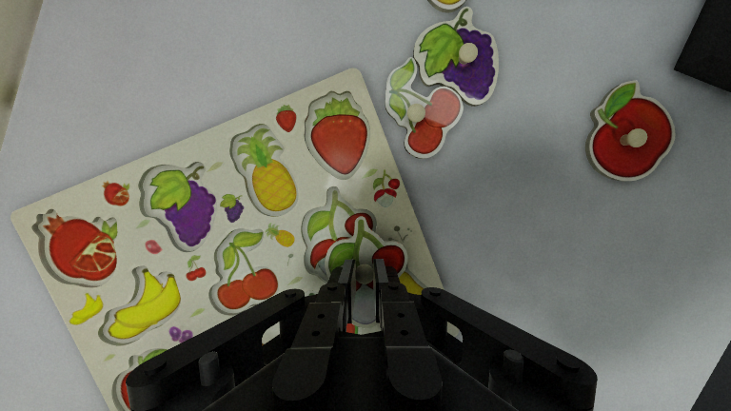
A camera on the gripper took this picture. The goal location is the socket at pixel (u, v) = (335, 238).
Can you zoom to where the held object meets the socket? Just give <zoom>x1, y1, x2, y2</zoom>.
<zoom>250, 160, 490, 400</zoom>
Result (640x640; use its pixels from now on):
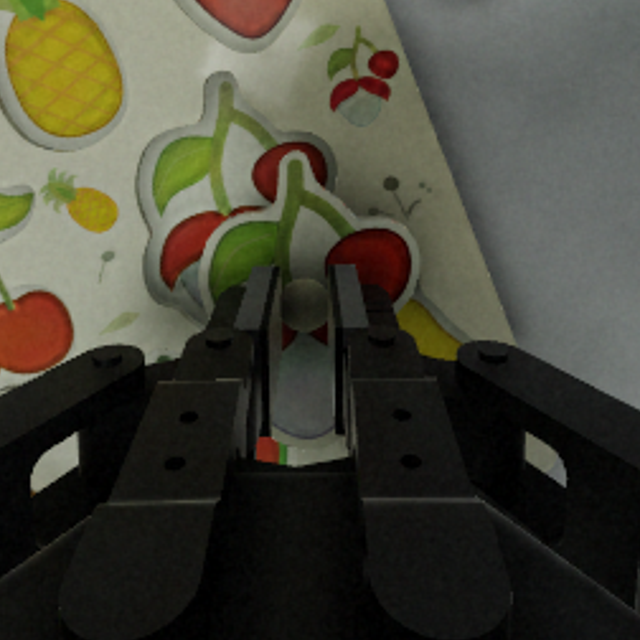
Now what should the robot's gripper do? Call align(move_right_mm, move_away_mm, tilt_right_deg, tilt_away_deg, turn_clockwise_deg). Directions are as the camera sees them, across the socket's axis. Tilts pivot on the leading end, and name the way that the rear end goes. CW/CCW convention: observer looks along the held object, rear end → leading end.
align(-26.0, -12.3, 0, 0, 0)
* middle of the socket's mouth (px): x=228, y=211
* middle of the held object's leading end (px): x=299, y=300
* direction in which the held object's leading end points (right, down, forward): [0.01, -0.07, 1.00]
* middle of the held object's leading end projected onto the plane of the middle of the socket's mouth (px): x=301, y=277
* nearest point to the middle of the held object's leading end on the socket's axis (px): x=217, y=227
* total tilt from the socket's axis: 0.4°
